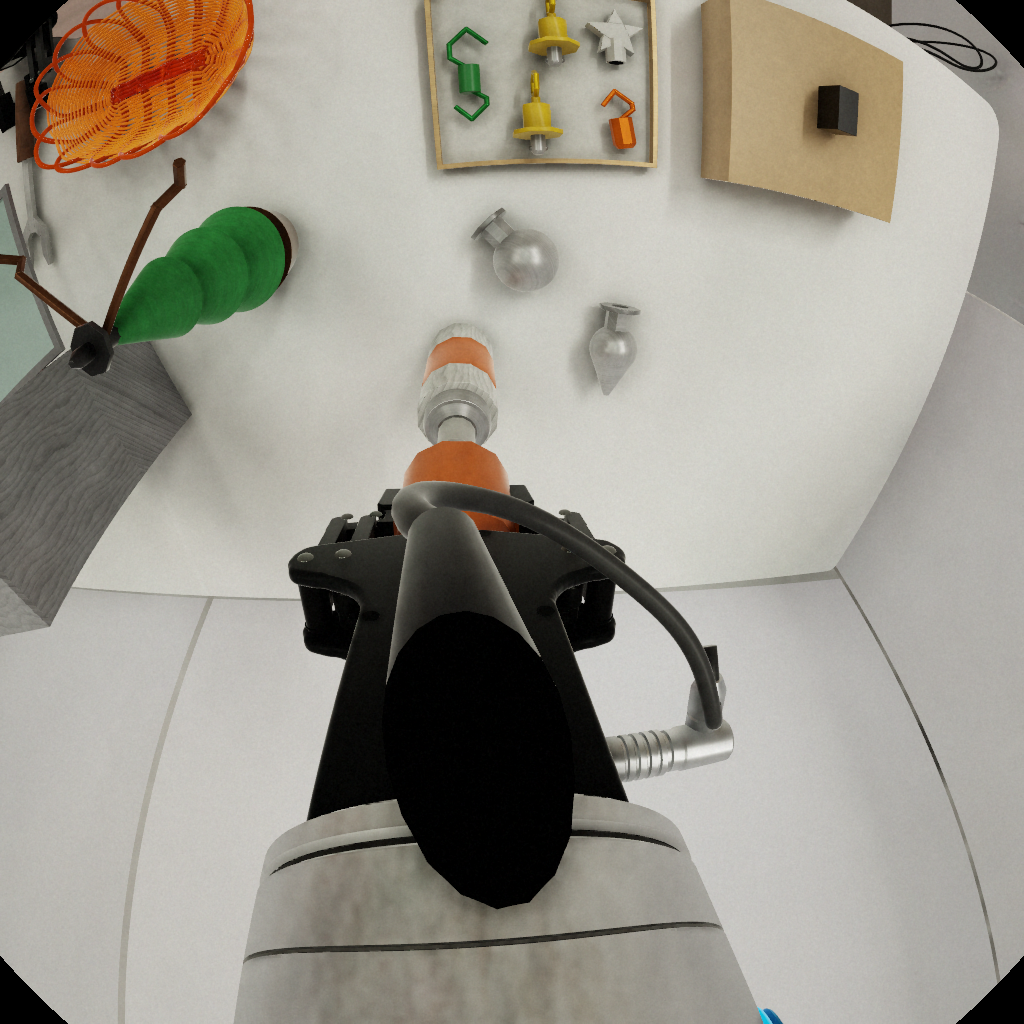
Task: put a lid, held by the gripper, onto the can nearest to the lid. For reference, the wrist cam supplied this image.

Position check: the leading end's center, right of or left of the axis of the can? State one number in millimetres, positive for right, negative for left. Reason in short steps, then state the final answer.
Leading end at [456, 483], can at [455, 455]
Gap along the axis ≈ 26.6 mm
Pushed straight on, it lands at [457, 447]
Its miss has a component of 1.0 px right
Scale that way ≈ 2.17 px/mm
Offset = 1.0 / 2.17 = 0.5 mm
Answer: 0.5

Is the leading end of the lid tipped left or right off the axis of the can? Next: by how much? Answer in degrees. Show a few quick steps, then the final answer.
Leading end at [456, 483]
10 mm back along its center line: [456, 499]
If it were straight, that would be at [455, 499]
The difference has a component of 0.6 px right
At about 2.52 px/mm, that's 0.6 / 2.52 = 0.2 mm
Its rear end leans asin(0.2 / 10) = 1° that way, so its leading end points left
Answer: left, 1 degree

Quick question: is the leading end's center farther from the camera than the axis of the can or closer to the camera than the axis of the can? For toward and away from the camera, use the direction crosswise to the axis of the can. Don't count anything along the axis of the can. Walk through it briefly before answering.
Leading end at [456, 483], can at [455, 455]
Gap along the axis ≈ 26.6 mm
Pushed straight on, it lands at [457, 447]
Its miss has a component of 7.3 px closer to the camera
Scale that way ≈ 1.79 px/mm
Offset = 7.3 / 1.79 = 4.1 mm
Answer: closer
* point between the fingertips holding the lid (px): [456, 510]
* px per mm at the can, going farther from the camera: 1.8
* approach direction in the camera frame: [-0.07, -0.66, 0.74]
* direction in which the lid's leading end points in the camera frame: [-0.10, -0.66, 0.74]
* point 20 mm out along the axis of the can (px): [454, 481]
